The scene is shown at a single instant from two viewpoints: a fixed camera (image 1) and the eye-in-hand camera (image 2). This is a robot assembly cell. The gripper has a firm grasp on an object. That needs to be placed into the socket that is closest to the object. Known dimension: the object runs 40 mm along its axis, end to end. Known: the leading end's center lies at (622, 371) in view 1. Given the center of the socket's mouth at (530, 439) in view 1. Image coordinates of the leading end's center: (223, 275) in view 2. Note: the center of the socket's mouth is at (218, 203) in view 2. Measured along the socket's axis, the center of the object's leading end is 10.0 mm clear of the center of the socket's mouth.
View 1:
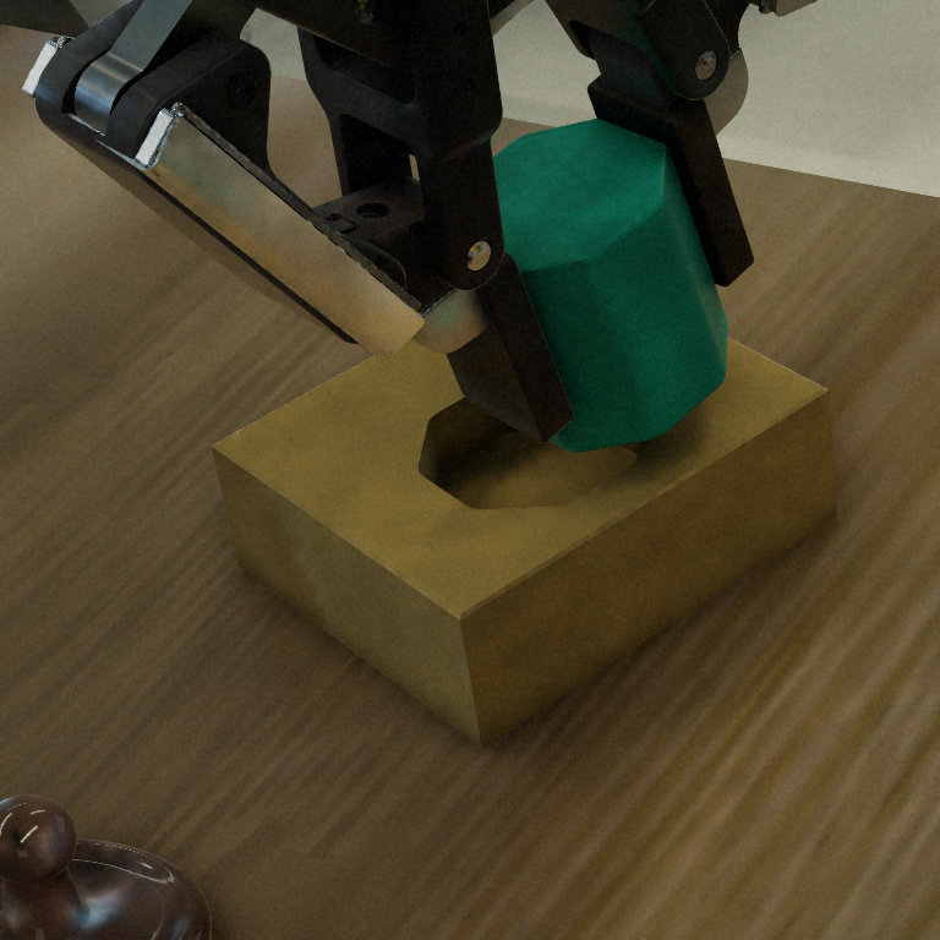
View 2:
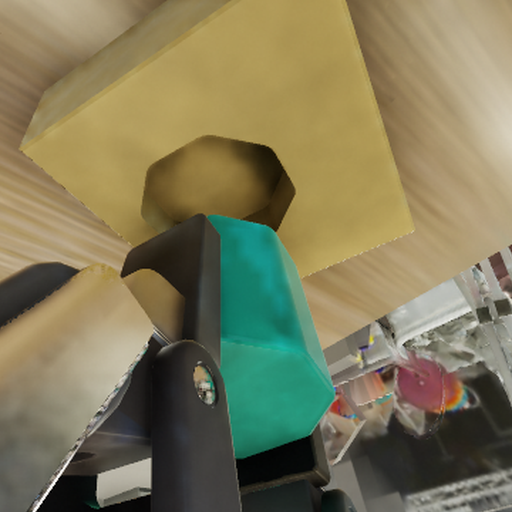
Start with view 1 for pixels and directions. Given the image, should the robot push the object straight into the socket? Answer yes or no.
No. Swing the object's rear end 11° right and 6° to the far side, pivoting on its leading end. Move the object 17.2 mm left and 2.3 mm to the near side. Then slide it straight in.
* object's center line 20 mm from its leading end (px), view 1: (589, 284)
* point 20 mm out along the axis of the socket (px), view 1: (516, 344)
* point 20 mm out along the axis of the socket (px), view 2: (227, 261)
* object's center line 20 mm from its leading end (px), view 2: (226, 330)
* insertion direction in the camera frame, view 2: [-0.09, -0.72, 0.69]
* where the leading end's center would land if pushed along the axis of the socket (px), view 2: (219, 248)
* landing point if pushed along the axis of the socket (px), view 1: (627, 418)
